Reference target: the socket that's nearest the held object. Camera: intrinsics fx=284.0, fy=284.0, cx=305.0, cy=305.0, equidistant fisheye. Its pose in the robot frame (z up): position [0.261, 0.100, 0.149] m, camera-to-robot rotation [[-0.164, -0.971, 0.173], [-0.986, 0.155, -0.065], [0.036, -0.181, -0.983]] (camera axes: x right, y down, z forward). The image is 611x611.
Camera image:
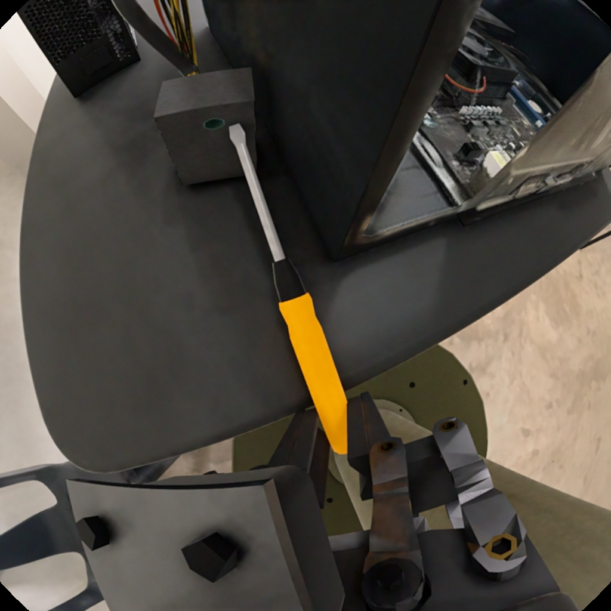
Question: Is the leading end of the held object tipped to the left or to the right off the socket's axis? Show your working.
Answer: Leading end at (234, 125)
50 mm back along its center line: (264, 213)
If it were straight, that would be at (239, 207)
The difference has a component of 26.7 px to the right
At about 2.3 px/mm, that's 26.7 / 2.3 = 11.6 mm
Its rear end leans asin(11.6 / 50) = 13° that way, so its leading end points to the left
=> Left

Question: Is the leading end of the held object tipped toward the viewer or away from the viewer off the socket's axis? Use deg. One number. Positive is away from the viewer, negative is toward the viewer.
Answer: -14

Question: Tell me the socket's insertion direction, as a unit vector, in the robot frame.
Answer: [1.00, 0.00, 0.00]

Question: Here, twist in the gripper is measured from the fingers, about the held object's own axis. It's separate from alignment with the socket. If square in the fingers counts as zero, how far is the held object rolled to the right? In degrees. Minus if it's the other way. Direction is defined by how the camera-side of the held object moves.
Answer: 10

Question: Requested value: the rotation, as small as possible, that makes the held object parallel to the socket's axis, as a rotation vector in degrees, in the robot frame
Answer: [0, 16, -11]

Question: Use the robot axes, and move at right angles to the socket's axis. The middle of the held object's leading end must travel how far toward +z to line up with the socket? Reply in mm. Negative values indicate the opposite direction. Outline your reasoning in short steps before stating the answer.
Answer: Move to the right ≈ -10.1 mm, along [0.00, -0.98, -0.18]
Move away from the viewer ≈ 0.0 mm, along [0.00, 0.18, -0.98]
z: -10.1 × -0.18 + 0.0 × -0.98 = 1.8 mm
=> 1.8

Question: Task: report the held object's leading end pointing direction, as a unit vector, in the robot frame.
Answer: [0.94, 0.19, 0.27]
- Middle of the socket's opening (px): (213, 123)
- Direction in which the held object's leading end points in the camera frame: [-0.33, -0.94, -0.12]
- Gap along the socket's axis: 2.3 mm
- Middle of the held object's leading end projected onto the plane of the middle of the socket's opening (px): (234, 122)
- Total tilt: 19 degrees
